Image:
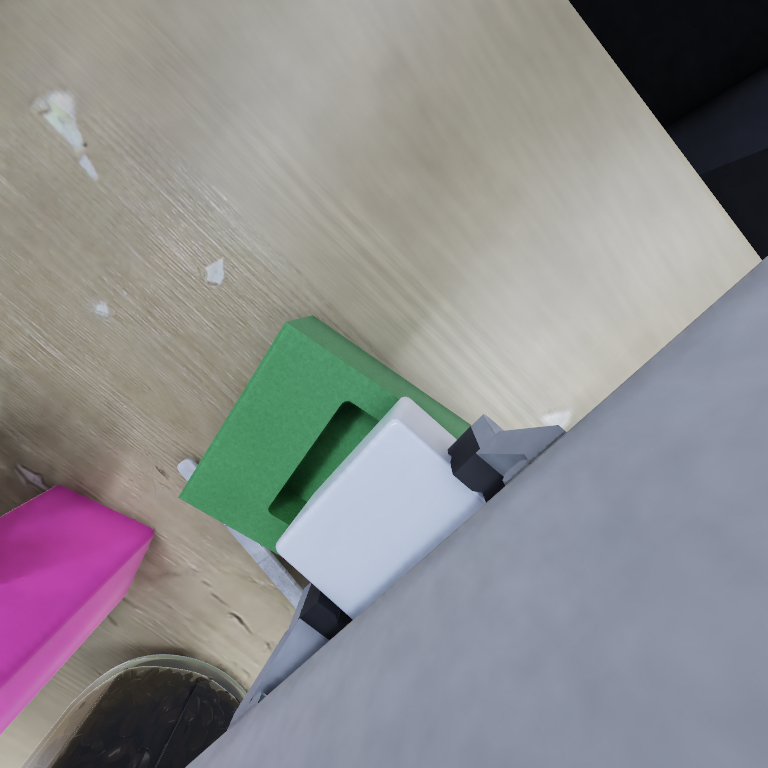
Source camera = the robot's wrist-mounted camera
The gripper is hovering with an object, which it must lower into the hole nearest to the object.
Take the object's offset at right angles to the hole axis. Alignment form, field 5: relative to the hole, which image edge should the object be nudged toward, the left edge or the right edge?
Left edge

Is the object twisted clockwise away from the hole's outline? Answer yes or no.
Yes

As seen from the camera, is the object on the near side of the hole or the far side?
near

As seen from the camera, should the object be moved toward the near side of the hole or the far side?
far

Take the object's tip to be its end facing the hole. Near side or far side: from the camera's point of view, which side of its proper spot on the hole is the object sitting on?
Near side

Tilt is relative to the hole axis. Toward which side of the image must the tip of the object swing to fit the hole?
Left

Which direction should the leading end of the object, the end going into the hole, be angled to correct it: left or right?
left

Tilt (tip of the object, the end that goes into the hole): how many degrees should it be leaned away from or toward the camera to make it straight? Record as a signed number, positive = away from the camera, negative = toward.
-4.8°
